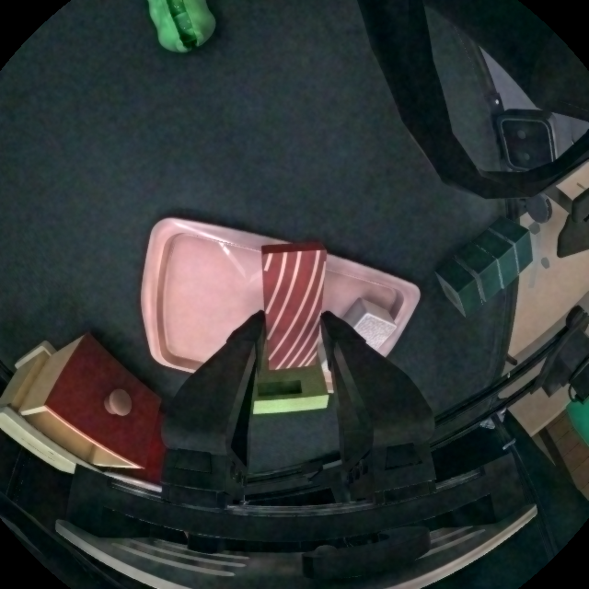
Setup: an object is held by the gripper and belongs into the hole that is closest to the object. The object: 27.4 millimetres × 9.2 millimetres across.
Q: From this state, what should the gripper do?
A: Twist the object 5 deg clockwise, as seen from its rear end. Move the object 8.2 mm left and 4.0 mm closer to the camera. Then guide it straight in.
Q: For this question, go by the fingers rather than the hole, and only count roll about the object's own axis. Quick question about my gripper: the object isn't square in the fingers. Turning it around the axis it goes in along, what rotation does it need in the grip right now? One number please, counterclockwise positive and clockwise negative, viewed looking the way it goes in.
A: -10°
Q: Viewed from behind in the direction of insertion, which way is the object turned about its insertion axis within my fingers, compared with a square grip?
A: Anticlockwise
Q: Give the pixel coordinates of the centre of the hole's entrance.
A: (278, 388)
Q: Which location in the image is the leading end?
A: (291, 362)
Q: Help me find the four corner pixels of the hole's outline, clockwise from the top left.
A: (256, 383), (300, 380), (302, 393), (256, 396)
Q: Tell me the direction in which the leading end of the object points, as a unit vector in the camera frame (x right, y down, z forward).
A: [-0.02, 0.83, 0.56]
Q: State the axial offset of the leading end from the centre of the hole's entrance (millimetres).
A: 20.8
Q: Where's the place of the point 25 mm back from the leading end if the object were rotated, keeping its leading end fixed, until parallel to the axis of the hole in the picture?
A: (290, 331)
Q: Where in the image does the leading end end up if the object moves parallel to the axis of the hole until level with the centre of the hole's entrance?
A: (291, 382)
